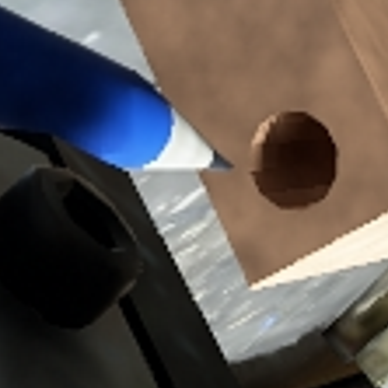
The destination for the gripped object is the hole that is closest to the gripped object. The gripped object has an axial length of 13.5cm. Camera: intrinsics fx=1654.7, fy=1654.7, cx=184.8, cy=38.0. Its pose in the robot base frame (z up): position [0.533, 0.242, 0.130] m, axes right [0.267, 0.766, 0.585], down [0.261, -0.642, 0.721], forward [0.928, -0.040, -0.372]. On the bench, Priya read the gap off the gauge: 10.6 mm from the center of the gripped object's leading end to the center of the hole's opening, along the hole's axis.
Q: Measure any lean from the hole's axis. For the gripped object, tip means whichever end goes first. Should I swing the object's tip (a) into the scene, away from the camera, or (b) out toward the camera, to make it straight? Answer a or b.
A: a
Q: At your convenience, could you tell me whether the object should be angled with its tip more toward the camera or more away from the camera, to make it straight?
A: Away
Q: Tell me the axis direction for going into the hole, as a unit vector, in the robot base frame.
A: [0.93, 0.36, 0.00]
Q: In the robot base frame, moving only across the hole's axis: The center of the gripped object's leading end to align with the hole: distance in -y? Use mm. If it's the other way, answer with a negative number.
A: -0.1
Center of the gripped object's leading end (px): (229, 168)
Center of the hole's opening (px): (293, 160)
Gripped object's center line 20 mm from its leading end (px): (73, 99)
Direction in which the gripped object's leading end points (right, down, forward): [0.58, 0.30, 0.76]
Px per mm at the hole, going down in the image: 11.7
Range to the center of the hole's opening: 14.2 cm
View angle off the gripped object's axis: 37°
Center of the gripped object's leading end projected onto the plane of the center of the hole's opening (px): (291, 161)
